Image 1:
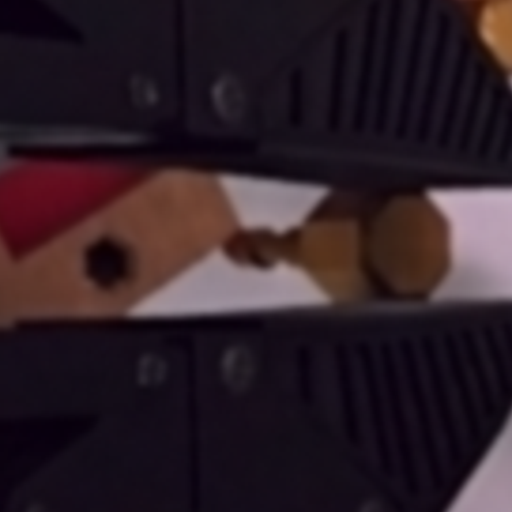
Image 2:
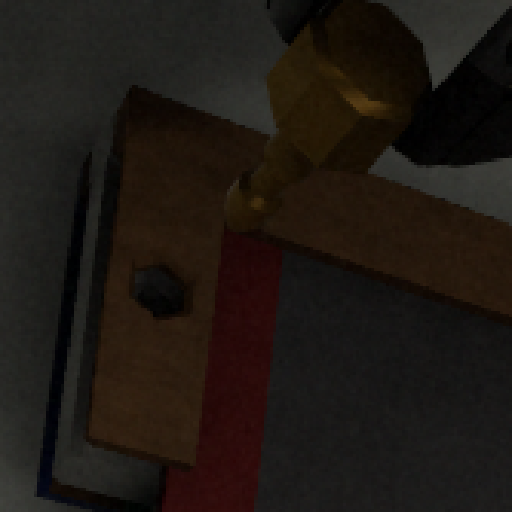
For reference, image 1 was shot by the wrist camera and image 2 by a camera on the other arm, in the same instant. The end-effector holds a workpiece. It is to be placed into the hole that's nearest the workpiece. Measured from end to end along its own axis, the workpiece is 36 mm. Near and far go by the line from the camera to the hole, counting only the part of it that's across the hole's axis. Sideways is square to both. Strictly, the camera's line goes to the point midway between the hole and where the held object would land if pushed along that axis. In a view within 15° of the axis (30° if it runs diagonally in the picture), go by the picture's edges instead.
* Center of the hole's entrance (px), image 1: (111, 264)
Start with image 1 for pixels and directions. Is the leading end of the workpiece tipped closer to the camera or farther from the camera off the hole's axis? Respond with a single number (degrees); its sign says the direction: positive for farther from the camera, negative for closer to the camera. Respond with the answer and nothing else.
8
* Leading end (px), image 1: (228, 249)
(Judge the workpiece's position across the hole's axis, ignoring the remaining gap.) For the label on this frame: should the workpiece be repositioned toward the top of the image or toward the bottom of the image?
Bottom
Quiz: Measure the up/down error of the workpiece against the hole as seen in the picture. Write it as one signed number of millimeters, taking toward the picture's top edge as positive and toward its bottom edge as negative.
+2.0 mm
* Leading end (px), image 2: (233, 223)
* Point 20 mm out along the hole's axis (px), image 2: (213, 222)
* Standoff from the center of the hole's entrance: 22.3 mm
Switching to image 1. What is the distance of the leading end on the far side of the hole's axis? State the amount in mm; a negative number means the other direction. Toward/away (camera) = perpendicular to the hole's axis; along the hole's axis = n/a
-0.3
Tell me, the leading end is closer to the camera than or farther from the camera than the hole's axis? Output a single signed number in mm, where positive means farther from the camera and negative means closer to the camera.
-0.3
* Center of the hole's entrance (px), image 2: (161, 286)
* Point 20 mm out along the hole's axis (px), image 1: (218, 263)
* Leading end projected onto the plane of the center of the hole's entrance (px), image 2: (174, 295)
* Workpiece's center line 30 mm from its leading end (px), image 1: (377, 245)
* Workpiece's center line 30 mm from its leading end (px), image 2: (349, 86)
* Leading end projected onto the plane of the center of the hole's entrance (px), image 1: (109, 251)
